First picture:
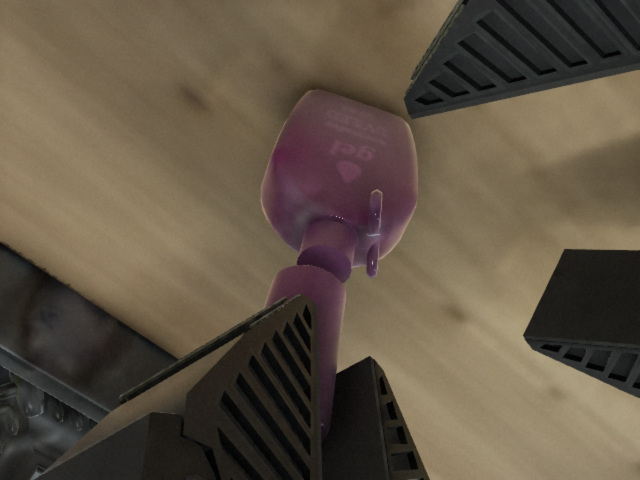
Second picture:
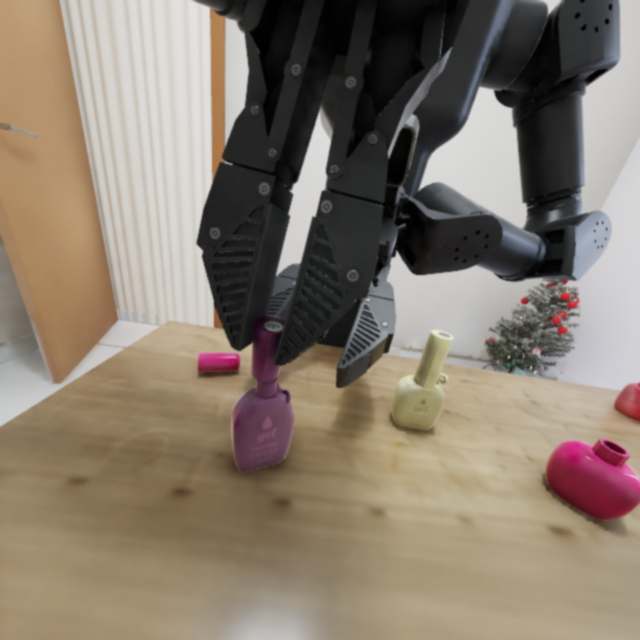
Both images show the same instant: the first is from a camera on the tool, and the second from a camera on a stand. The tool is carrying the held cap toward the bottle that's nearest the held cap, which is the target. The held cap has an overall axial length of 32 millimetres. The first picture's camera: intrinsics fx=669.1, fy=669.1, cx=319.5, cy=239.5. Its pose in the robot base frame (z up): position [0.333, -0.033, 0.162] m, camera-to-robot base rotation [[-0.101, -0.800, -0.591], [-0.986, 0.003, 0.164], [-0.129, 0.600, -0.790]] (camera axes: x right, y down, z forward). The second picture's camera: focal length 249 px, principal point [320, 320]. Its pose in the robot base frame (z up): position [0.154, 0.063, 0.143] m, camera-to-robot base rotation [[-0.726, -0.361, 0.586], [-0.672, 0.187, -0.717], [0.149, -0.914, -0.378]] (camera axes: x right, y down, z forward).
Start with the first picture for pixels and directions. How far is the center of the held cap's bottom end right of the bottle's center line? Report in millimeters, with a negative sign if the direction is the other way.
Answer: -2.0
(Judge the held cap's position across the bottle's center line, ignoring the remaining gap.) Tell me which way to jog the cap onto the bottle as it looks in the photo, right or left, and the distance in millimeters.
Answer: Right, 2.0 millimeters
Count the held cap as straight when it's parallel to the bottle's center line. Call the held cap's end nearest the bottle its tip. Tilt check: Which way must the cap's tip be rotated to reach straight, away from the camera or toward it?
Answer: The tip must be rotated 9° away from the camera.
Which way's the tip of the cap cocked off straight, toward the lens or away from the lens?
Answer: Toward
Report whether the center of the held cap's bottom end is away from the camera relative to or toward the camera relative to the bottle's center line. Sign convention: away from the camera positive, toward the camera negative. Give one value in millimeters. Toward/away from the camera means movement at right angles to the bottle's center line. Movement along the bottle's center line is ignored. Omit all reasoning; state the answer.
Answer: 1.5
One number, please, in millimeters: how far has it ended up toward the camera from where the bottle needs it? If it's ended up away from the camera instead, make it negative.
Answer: -1.5 mm
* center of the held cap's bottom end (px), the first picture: [309, 288]
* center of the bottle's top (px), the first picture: [324, 267]
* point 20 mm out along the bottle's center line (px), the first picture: [310, 335]
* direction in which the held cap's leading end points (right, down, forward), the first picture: [0.16, -0.71, 0.68]
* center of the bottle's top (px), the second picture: [266, 378]
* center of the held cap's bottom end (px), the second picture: [265, 372]
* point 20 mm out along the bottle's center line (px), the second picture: [269, 347]
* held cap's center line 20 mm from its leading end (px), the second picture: [269, 342]
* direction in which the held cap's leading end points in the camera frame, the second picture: [-0.22, 0.84, 0.50]
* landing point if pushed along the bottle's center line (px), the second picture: [264, 380]
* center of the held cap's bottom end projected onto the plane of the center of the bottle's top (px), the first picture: [313, 270]
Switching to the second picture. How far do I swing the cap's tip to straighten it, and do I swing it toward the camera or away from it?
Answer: 8°, toward the camera
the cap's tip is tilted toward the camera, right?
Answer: no
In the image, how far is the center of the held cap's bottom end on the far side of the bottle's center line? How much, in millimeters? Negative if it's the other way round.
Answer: -2.2
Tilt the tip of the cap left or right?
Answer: Right
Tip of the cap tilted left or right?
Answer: Left
